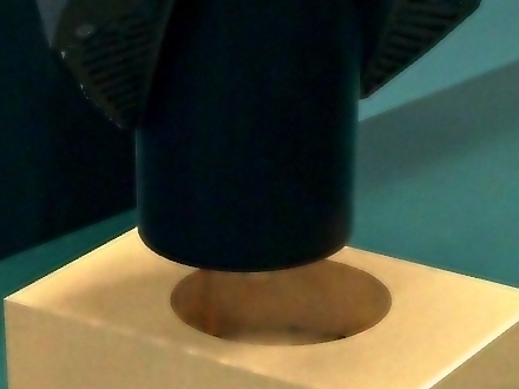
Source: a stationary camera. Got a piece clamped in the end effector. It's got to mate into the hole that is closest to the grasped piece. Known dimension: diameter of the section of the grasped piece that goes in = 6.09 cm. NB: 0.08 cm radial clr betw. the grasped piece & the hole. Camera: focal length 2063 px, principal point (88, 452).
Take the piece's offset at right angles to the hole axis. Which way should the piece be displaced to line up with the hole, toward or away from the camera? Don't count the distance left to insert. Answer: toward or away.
toward

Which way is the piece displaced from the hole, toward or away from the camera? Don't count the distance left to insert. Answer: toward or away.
away

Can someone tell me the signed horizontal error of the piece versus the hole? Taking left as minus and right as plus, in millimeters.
-10.0 mm

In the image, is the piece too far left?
Yes
